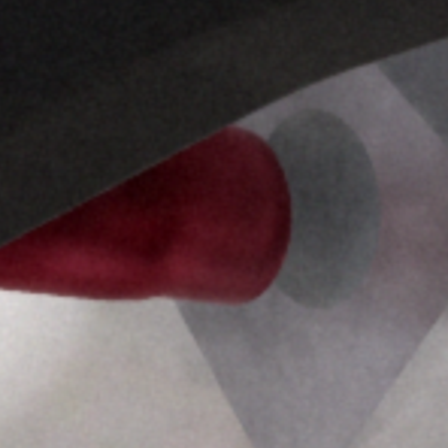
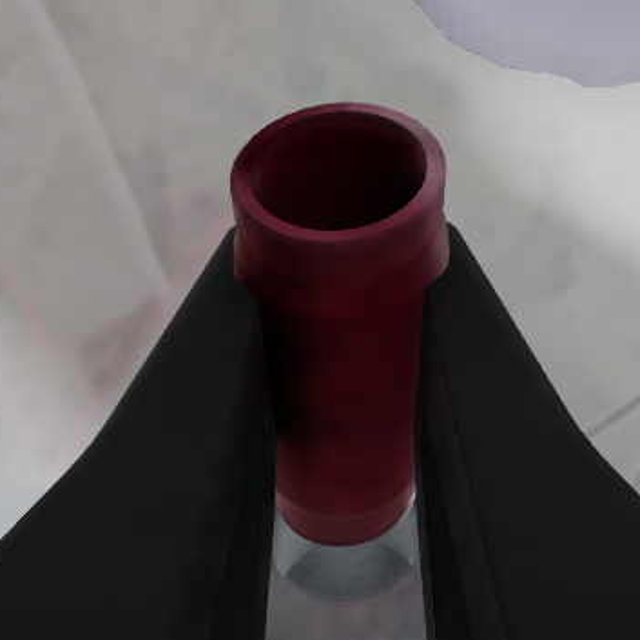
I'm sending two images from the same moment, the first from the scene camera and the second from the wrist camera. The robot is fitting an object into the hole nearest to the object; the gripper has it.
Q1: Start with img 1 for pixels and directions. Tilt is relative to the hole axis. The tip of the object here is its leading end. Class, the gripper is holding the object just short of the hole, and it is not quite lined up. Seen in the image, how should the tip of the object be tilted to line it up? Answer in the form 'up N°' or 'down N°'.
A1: up 2°
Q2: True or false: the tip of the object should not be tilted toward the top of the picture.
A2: False
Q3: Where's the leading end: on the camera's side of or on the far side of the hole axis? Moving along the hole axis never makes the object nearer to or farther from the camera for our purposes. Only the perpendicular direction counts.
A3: Far side
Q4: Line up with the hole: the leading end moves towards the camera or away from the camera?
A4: Towards
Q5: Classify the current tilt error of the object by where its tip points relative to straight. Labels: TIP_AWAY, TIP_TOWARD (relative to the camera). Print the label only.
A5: TIP_AWAY
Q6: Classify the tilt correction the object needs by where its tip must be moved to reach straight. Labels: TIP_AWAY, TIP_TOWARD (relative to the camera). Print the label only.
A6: TIP_TOWARD
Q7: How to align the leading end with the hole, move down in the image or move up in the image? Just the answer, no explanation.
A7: Up
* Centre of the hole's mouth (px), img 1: (311, 206)
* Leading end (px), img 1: (233, 214)
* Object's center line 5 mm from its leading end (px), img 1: (180, 204)
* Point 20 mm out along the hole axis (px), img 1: (80, 172)
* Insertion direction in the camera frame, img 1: [0.71, 0.13, 0.70]
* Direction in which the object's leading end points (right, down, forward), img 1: [0.65, 0.16, 0.74]
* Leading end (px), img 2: (347, 490)
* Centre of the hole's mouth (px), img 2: (348, 533)
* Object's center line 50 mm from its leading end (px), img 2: (340, 227)
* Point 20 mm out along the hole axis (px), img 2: (348, 444)
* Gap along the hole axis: 6.2 mm
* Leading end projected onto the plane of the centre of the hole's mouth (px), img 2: (347, 515)
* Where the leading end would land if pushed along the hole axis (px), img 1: (297, 222)
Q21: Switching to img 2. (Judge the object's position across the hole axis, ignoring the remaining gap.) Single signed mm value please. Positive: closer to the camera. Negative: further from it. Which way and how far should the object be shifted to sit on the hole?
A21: 2.1
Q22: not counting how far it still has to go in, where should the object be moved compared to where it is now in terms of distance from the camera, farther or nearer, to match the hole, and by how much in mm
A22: nearer, 2.1 mm
